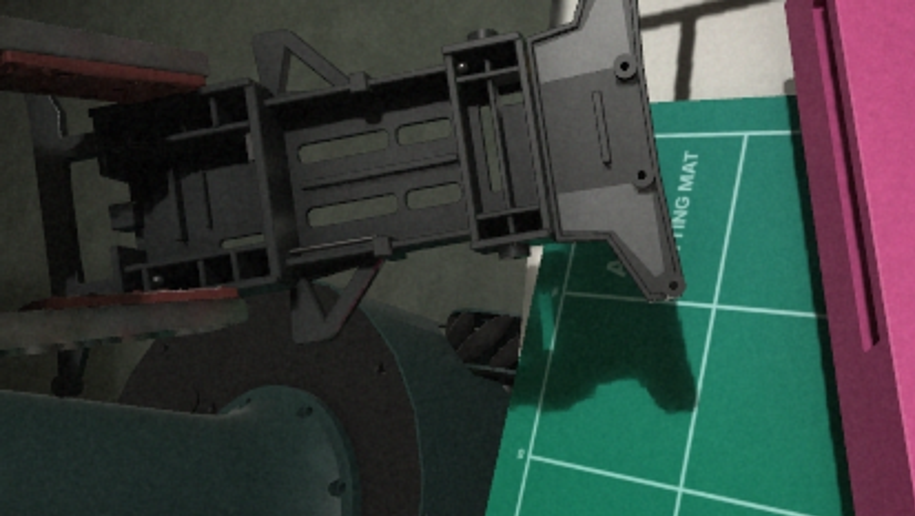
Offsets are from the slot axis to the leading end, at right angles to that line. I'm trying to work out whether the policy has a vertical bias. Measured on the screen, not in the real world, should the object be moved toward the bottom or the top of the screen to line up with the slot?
Bottom
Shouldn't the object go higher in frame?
No
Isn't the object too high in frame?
Yes
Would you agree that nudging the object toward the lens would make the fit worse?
No
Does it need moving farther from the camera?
No.
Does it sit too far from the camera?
Yes.
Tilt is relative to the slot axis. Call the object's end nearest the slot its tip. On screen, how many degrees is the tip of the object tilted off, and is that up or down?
8°, up
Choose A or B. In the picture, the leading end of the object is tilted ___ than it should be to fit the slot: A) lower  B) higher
B
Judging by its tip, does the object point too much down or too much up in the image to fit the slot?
up
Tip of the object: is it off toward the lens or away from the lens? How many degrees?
Toward the lens, 8°
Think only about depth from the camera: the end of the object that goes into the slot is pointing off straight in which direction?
Toward the camera
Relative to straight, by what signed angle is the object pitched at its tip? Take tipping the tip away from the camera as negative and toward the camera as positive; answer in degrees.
+8°
